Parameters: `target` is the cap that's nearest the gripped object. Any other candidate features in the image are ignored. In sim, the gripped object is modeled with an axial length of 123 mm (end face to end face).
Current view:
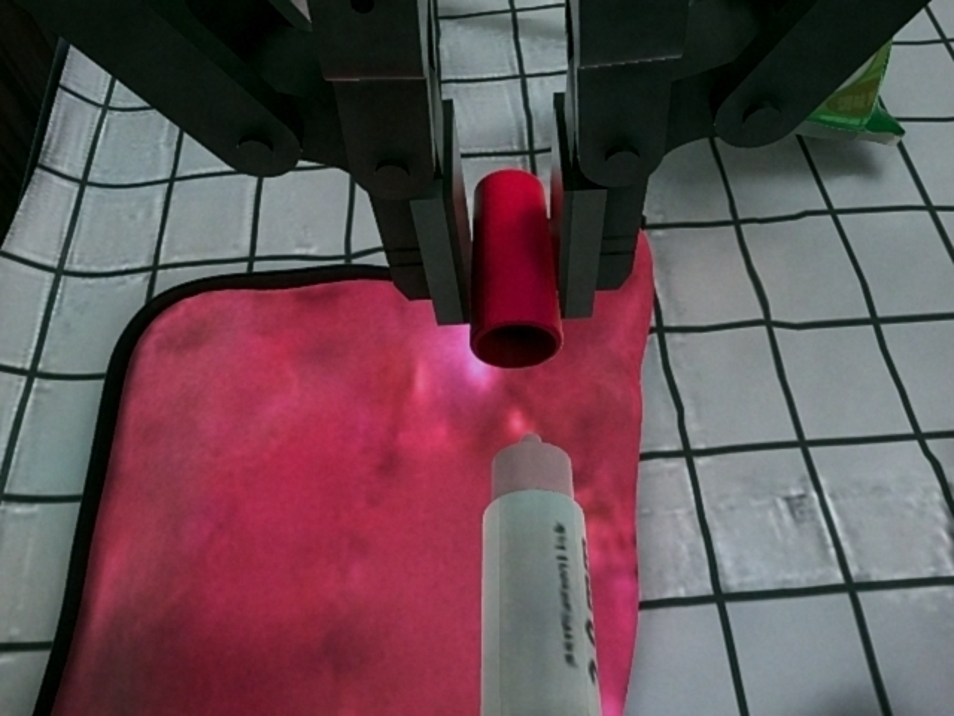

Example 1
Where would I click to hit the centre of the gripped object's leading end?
[530, 434]

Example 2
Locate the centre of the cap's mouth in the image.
[516, 346]

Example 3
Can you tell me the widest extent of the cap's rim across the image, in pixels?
79 px

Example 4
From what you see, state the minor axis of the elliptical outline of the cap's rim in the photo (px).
42 px

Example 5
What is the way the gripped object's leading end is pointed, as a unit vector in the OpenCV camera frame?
[0.01, -0.73, 0.68]

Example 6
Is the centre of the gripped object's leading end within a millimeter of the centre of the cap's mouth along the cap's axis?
no

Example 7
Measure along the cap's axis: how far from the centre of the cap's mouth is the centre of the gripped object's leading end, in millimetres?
18 mm

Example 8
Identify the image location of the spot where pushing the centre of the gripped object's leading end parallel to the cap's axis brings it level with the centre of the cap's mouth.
[524, 343]

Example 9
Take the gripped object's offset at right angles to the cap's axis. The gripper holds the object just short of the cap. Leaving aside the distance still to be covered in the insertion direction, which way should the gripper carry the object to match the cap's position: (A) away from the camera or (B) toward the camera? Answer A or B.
A

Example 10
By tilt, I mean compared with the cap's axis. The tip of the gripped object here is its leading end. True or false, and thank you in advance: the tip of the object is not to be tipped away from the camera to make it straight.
True

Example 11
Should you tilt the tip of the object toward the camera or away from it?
toward

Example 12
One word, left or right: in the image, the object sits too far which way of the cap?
right

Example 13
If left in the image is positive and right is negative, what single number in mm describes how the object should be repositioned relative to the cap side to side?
+2 mm
